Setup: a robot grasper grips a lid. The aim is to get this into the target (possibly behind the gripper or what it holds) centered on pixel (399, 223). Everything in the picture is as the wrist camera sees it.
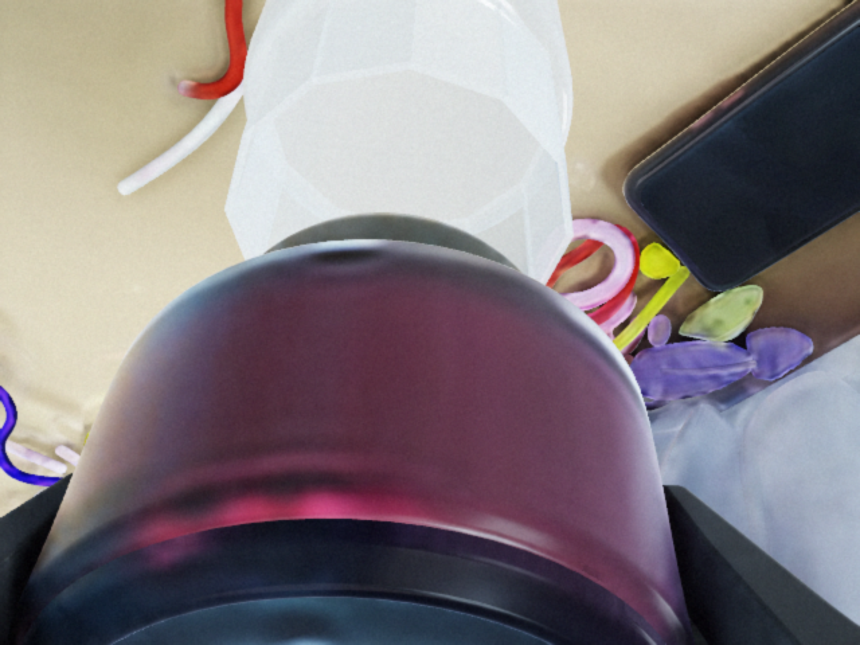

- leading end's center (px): [390, 335]
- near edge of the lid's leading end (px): [401, 205]
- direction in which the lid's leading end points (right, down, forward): [0.02, -0.63, 0.78]
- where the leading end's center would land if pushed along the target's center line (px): [400, 214]
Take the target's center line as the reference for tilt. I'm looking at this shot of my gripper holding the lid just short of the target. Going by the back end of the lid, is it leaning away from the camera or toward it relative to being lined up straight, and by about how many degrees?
Toward the camera, 3.7°
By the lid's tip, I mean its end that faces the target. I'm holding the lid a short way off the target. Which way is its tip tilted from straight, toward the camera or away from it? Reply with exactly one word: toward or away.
away
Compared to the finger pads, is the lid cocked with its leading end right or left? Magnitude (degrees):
right, 0.8 deg
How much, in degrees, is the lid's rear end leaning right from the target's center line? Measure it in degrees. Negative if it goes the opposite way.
-0.4
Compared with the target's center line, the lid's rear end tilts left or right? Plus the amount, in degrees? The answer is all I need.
left, 0.4 deg
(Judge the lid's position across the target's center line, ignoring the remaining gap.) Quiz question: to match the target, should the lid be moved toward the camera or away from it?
Away from it
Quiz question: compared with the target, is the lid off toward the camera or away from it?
Toward it
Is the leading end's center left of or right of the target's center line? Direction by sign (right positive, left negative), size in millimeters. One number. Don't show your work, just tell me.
0.1
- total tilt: 3.7 deg
